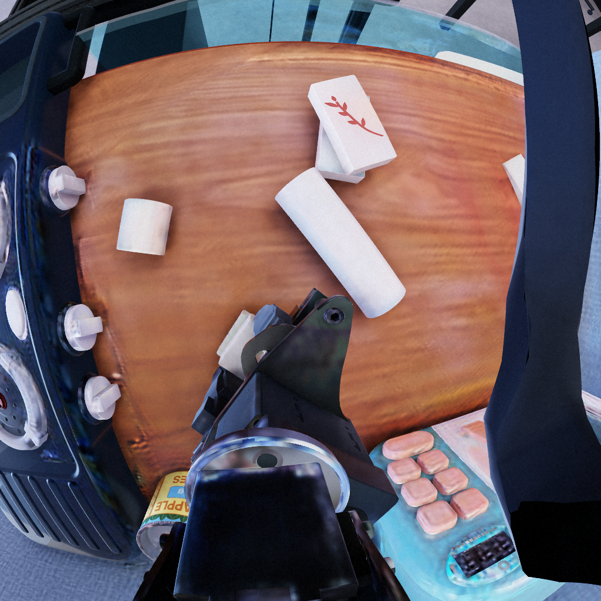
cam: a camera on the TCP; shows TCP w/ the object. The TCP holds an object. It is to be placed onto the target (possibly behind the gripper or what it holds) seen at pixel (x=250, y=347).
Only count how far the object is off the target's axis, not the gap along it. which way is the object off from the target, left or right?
right
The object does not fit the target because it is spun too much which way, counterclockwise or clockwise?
clockwise
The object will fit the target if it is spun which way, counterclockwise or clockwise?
counterclockwise
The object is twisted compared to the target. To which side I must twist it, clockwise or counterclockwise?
Counterclockwise
